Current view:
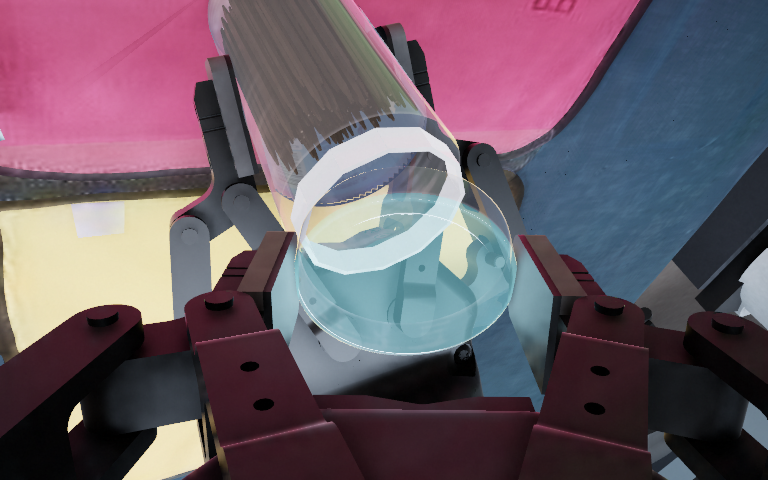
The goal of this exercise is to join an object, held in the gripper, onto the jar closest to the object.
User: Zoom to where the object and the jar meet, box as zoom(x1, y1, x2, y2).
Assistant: zoom(220, 30, 610, 420)
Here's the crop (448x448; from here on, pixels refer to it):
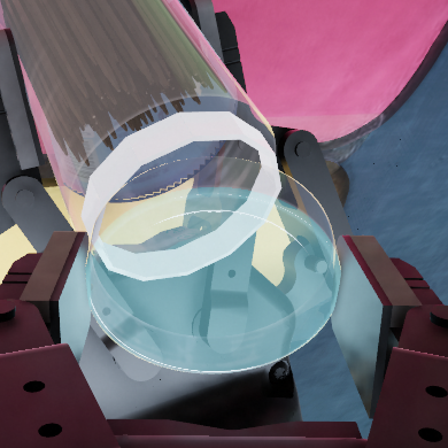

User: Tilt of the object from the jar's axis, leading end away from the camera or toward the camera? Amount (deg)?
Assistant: 17 degrees away

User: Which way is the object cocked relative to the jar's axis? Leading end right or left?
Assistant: right

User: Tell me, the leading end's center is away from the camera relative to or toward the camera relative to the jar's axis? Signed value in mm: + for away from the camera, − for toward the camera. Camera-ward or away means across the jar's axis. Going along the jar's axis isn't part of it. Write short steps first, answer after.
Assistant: Leading end at (211, 256), jar at (190, 213)
Gap along the axis ≈ 14.0 mm
Pushed straight on, it lands at (188, 213)
Its miss has a component of 1.5 px toward the camera
Scale that way ≈ 2.62 px/mm
Offset = 1.5 / 2.62 = 0.6 mm
Final answer: -0.6

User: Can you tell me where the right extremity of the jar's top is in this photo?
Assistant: (279, 165)

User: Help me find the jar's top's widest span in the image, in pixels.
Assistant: 201

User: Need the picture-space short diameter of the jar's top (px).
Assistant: 125

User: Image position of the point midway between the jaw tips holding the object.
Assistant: (212, 281)

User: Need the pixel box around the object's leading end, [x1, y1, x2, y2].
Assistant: [89, 155, 333, 337]

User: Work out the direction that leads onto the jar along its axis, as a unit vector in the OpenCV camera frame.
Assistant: [-0.37, -0.71, 0.59]

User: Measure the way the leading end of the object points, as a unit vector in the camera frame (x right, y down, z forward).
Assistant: [0.01, -0.65, 0.76]

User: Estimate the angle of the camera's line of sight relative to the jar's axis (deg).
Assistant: 52

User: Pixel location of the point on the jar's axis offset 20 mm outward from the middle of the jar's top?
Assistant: (224, 276)

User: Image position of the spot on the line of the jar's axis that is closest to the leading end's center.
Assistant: (213, 256)
